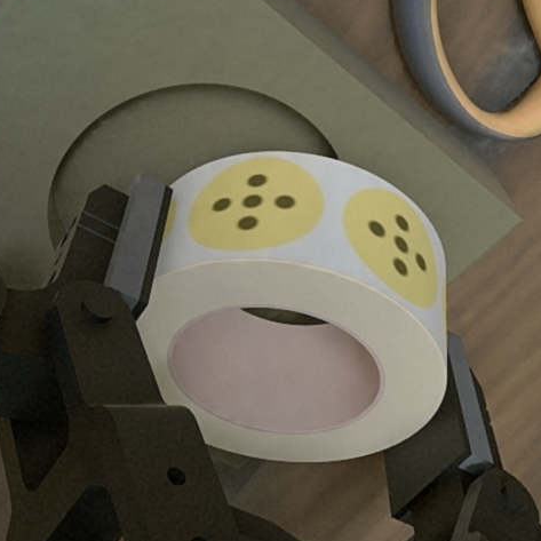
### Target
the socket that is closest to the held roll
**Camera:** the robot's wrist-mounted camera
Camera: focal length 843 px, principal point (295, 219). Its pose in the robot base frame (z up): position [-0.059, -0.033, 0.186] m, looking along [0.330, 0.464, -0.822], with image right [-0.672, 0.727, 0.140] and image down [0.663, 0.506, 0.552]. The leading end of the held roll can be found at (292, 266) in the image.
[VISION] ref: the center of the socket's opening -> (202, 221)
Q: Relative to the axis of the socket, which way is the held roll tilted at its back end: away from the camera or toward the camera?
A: Away
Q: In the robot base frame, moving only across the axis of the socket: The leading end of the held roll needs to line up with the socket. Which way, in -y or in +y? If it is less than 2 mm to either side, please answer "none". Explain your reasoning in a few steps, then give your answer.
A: Move right ≈ -17.6 mm, along [-0.75, 0.66, 0.00]
Move away from the camera ≈ -2.8 mm, along [0.66, 0.75, 0.00]
y: -17.6 × 0.66 + -2.8 × 0.75 = -13.7 mm
=> -y
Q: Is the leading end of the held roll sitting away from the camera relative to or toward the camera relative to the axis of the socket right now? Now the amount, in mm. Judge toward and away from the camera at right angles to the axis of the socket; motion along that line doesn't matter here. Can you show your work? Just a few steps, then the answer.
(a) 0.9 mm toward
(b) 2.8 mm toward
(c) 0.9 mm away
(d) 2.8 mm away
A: Leading end at (292, 266), socket at (202, 221)
Gap along the axis ≈ 18.0 mm
Pushed straight in, it lands at (281, 219)
Its miss has a component of 10.2 px away from the camera
Scale that way ≈ 3.68 px/mm
Offset = 10.2 / 3.68 = 2.8 mm
=> d
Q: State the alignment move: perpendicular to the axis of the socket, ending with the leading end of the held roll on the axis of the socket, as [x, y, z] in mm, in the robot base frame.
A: [11.3, -13.8, 0.0]
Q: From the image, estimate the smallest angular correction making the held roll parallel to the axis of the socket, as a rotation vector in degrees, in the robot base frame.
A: [-3, -18, 0]
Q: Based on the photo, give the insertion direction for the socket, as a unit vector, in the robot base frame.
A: [0.00, 0.00, -1.00]
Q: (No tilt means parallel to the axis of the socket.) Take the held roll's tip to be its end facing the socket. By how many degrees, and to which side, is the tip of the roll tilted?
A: 16° to the right
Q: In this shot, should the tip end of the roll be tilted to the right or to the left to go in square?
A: It should be tilted to the left.
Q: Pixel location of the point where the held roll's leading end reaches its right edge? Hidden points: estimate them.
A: (445, 272)
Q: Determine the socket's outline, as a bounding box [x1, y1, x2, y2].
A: [47, 84, 349, 335]
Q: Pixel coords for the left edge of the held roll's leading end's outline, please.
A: (146, 260)
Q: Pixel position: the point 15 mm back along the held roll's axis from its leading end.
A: (283, 322)
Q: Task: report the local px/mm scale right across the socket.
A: 4.5
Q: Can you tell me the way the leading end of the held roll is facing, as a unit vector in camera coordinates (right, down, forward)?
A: [0.12, -0.70, 0.71]
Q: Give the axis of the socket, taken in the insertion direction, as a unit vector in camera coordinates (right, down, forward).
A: [-0.14, -0.55, 0.82]
